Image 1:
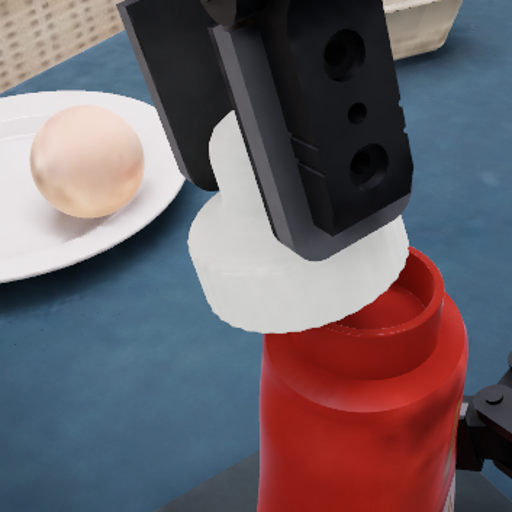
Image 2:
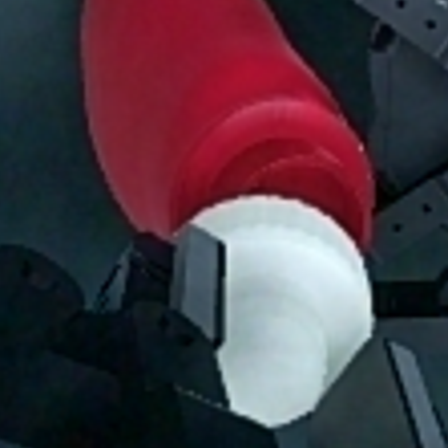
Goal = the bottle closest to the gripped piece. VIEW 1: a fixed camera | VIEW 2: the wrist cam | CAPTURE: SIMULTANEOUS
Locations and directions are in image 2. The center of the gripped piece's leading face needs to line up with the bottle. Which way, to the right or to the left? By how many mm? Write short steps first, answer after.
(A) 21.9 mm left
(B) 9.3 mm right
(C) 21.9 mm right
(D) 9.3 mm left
Leading end at (260, 296), bottle at (297, 233)
Gap along the axis ≈ 7.5 mm
Pushed straight on, it lands at (249, 279)
Its miss has a component of 48.1 px to the left
Scale that way ≈ 5.19 px/mm
Offset = 48.1 / 5.19 = 9.3 mm
Final answer: B
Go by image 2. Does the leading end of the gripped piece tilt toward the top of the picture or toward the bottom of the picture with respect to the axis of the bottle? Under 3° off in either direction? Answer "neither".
neither
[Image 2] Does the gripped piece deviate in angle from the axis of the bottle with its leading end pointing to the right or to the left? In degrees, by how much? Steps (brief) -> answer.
Leading end at (260, 296)
30 mm back along its center line: (264, 382)
If it were straight, that would be at (314, 375)
The difference has a component of 48.1 px to the left
At about 6.22 px/mm, that's 48.1 / 6.22 = 7.7 mm
Its back end leans asin(7.7 / 30) = 15° that way, so its leading end points to the right
Final answer: right, 15°
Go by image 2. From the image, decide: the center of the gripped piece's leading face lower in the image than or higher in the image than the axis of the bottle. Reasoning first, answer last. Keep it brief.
Leading end at (260, 296), bottle at (297, 233)
Gap along the axis ≈ 7.5 mm
Pushed straight on, it lands at (249, 279)
Its miss has a component of 40.2 px toward the bottom of the picture
Scale that way ≈ 4.98 px/mm
Offset = 40.2 / 4.98 = 8.1 mm
Final answer: lower
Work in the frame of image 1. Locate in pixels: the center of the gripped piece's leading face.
(305, 265)
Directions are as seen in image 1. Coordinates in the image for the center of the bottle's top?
(365, 281)
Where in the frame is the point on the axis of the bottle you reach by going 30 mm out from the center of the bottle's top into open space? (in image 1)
(371, 148)
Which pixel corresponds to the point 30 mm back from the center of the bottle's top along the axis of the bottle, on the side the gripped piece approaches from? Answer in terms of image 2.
(354, 301)
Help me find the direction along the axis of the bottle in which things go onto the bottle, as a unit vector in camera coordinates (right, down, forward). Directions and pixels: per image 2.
[-0.27, -0.26, 0.93]
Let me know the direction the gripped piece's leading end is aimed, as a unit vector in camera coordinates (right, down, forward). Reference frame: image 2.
[-0.01, -0.28, 0.96]
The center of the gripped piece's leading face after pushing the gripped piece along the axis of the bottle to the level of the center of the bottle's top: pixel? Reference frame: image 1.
(305, 295)
